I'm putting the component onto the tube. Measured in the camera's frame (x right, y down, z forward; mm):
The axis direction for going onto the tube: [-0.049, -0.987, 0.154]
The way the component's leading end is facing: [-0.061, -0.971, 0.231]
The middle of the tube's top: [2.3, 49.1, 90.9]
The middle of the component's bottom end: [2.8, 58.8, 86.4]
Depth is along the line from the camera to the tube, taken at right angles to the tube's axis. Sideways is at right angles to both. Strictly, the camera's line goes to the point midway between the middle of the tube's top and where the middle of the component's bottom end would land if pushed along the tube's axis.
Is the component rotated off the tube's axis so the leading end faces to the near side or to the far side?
Far side

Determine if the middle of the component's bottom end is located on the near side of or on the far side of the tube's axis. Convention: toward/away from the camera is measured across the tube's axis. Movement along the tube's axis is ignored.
Near side

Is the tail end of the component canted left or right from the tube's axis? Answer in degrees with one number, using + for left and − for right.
-1
